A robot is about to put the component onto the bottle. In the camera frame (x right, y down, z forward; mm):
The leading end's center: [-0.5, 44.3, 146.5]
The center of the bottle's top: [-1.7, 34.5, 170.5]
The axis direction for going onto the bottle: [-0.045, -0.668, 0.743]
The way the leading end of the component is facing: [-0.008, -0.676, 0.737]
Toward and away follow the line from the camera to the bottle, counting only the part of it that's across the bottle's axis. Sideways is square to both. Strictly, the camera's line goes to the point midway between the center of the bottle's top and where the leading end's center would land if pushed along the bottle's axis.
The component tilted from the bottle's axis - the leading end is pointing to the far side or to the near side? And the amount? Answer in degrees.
Near side, 1 degree
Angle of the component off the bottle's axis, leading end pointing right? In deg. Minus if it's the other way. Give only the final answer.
2
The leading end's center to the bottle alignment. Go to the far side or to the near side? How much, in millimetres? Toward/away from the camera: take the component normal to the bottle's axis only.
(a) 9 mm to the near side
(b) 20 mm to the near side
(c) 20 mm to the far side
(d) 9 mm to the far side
d
